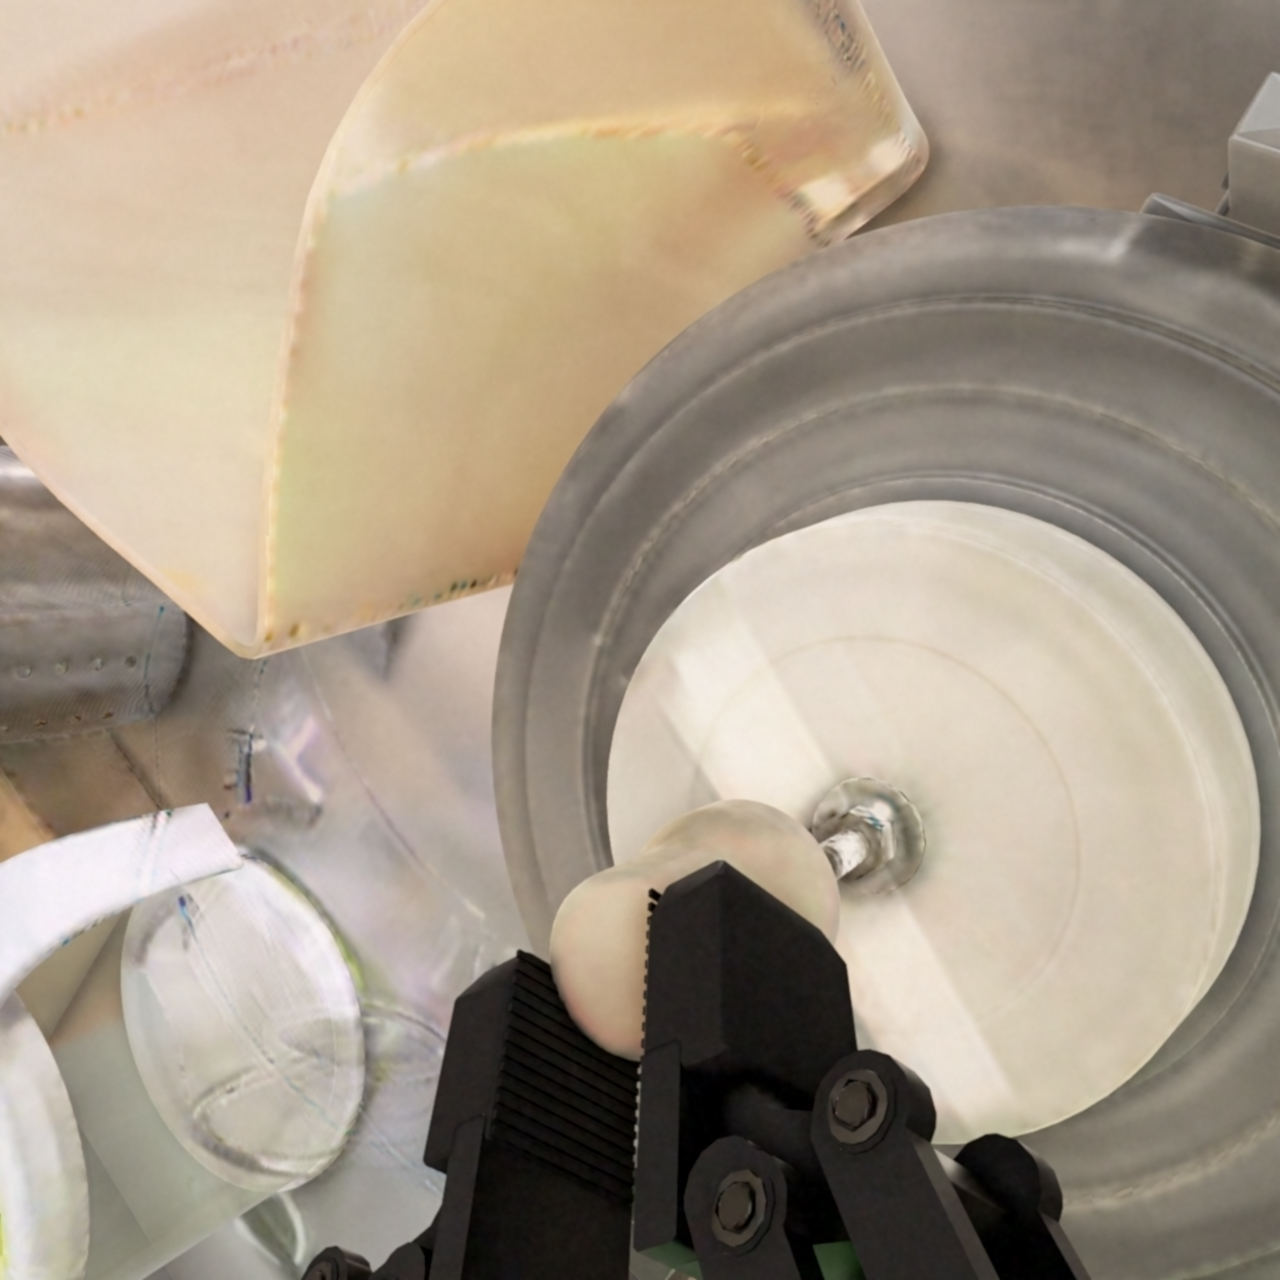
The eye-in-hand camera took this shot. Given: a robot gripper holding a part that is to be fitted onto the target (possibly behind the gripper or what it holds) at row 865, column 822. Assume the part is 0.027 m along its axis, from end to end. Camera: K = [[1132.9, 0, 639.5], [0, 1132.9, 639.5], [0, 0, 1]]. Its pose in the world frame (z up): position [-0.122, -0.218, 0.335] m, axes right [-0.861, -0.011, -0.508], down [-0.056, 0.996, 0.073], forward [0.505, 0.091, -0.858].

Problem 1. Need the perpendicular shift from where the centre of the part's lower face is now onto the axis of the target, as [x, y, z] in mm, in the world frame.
[-3.2, -0.4, 0.0]
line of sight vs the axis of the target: 26.3°
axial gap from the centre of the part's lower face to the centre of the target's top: 14 mm
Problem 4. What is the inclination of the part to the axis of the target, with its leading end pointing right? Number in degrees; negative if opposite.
+0.1
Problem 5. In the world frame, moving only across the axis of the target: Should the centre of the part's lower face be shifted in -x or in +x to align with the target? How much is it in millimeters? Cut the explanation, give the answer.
-x, 3 mm
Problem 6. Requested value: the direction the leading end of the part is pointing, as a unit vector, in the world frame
[0.00, 0.02, -1.00]
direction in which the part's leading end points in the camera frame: [0.51, -0.06, 0.86]
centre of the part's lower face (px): (748, 896)
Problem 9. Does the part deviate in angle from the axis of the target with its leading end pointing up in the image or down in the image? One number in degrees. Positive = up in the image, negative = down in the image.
-1.0
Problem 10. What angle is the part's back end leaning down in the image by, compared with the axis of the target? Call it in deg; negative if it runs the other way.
-1.0
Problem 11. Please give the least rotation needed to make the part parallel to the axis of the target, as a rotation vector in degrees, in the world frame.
[-1, 0, 0]
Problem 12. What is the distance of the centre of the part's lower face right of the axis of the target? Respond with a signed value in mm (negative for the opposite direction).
-3
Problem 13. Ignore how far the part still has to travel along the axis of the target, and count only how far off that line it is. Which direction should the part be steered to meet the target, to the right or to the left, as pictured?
It should be steered to the right.
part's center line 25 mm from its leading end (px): (633, 963)
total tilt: 1.0°
